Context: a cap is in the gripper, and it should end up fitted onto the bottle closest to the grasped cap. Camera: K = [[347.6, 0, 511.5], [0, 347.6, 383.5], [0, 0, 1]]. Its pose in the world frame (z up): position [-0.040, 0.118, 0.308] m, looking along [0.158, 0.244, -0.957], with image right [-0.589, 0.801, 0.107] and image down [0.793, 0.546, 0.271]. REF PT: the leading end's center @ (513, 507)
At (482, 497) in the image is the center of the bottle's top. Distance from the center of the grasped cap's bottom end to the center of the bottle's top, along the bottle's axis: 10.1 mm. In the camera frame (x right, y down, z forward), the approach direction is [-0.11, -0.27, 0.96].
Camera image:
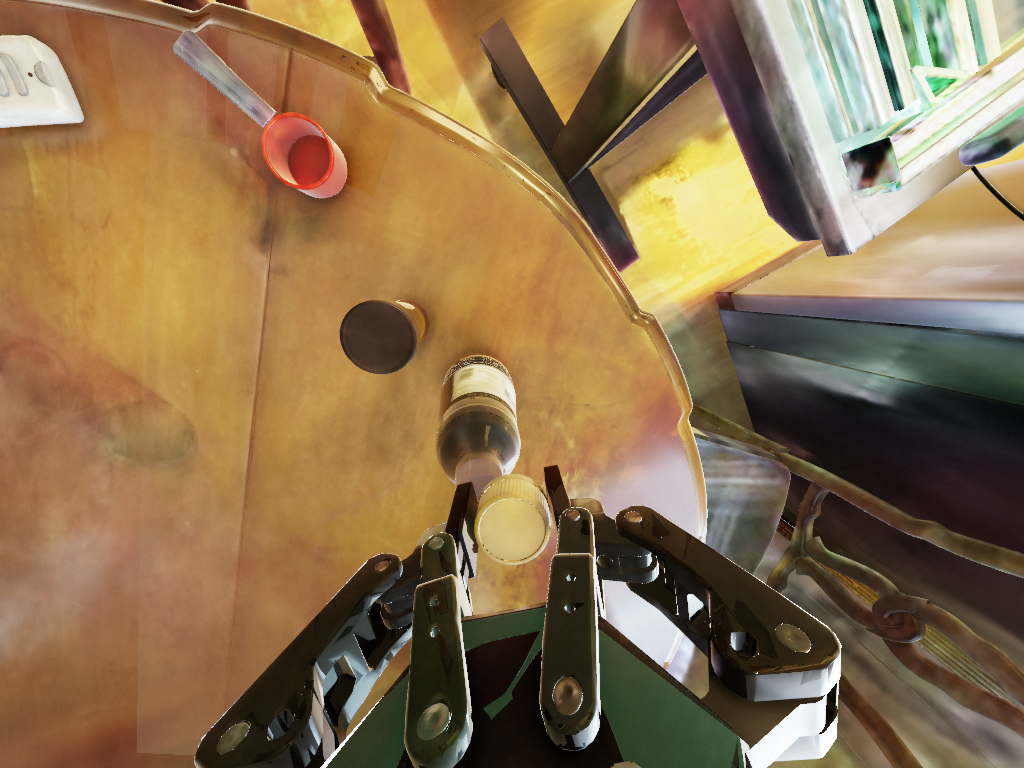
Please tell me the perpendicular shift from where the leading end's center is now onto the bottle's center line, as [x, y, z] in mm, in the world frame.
[8.4, -11.2, 0.0]
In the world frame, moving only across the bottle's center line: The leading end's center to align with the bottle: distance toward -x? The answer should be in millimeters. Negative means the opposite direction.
-8.4
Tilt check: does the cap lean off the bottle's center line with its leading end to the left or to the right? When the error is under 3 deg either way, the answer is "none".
right
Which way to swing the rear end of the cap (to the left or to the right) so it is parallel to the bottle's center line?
right
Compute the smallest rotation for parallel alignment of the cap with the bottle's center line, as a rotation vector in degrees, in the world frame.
[-10, 2, 0]
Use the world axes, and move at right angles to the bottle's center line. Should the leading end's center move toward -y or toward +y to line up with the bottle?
-y
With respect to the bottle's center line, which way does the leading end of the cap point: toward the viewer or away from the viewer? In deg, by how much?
8 deg away
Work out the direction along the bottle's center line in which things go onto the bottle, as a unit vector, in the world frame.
[0.00, 0.00, -1.00]
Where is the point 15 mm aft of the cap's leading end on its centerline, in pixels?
(512, 525)
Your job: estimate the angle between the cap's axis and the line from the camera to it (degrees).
28
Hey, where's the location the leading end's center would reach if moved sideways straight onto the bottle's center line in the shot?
(483, 510)
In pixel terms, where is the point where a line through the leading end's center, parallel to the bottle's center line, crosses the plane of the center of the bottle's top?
(510, 495)
